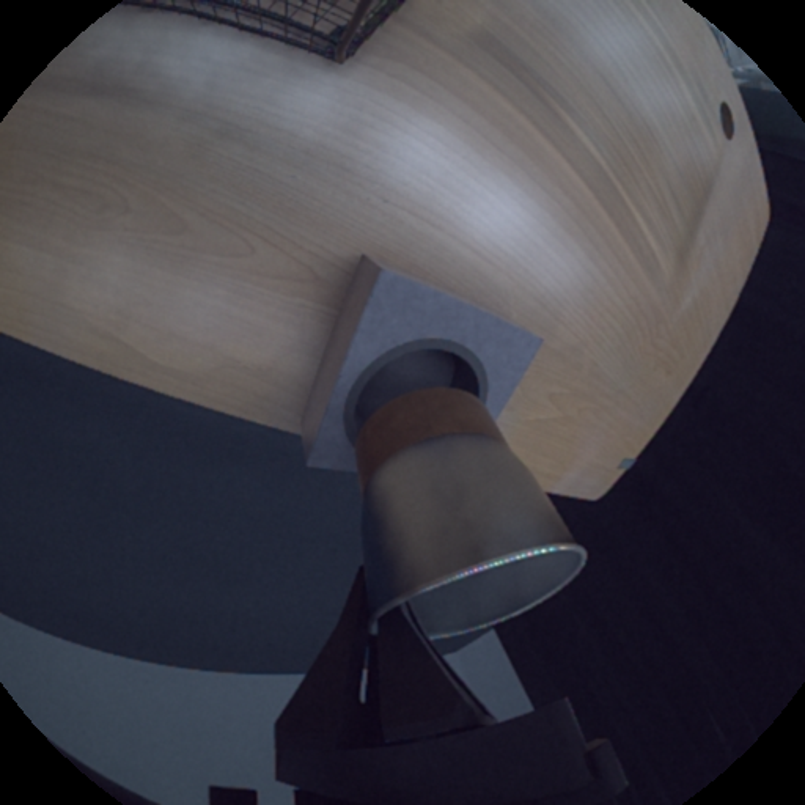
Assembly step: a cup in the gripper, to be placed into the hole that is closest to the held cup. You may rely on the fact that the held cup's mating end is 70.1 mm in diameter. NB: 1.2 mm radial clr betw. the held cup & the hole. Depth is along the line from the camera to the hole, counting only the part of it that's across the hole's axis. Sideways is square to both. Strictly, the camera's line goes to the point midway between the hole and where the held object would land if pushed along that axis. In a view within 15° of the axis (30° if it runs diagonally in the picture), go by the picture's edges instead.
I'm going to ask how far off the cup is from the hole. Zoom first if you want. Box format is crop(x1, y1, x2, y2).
crop(210, 290, 620, 700)
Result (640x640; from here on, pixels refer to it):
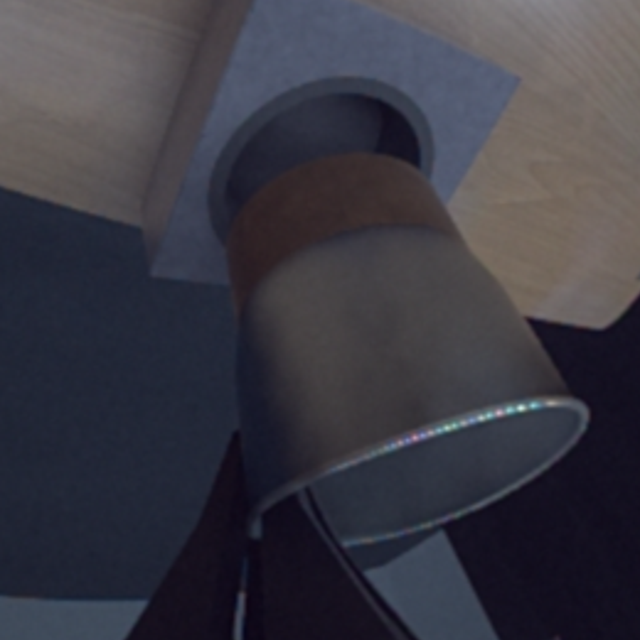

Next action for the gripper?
Tilt the cup's rear end 7.1 deg right, pivoting on its leading end. Move the cup 6.6 mm right. Then slide it straight in.
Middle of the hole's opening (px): (328, 188)
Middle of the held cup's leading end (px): (337, 243)
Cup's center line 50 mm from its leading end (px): (385, 379)
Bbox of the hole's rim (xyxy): [225, 92, 420, 266]
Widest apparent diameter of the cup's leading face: 222 px
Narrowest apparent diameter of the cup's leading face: 152 px
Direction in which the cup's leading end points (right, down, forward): [-0.19, -0.60, 0.78]
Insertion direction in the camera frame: [-0.31, -0.55, 0.78]
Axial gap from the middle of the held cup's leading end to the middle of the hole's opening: 24.6 mm
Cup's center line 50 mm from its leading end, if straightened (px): (407, 369)
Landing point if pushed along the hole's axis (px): (311, 197)
